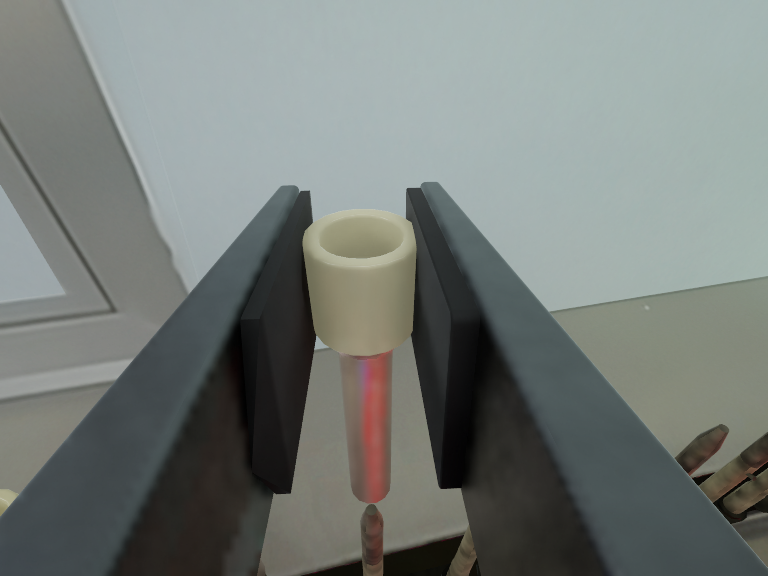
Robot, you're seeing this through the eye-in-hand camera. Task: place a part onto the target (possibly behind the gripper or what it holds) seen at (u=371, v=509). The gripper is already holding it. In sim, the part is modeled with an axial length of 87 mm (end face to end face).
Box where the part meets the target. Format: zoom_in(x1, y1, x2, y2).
zoom_in(250, 406, 420, 576)
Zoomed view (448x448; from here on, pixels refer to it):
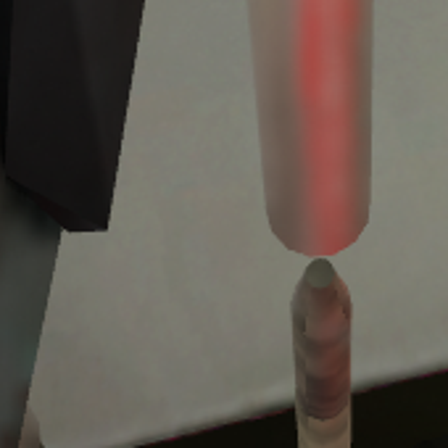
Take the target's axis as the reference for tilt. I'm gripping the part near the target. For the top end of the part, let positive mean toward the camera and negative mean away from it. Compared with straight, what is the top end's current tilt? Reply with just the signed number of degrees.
-6
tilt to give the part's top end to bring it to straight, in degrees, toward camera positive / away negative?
+6°
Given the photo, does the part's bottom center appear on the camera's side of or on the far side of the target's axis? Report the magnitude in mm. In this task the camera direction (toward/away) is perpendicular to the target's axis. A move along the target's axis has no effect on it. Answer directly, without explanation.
5 mm to the camera's side
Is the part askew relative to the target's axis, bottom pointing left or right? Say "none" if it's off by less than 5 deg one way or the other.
none
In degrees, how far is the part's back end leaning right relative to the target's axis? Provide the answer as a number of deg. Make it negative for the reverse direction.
0
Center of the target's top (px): (320, 272)
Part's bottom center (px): (318, 204)
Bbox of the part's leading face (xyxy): [265, 156, 370, 256]
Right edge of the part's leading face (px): (371, 201)
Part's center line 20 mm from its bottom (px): (314, 104)
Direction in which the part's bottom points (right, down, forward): [0.00, 0.80, 0.60]
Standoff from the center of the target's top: 34 mm
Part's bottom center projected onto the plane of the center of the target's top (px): (321, 309)
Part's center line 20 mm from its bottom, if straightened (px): (316, 122)
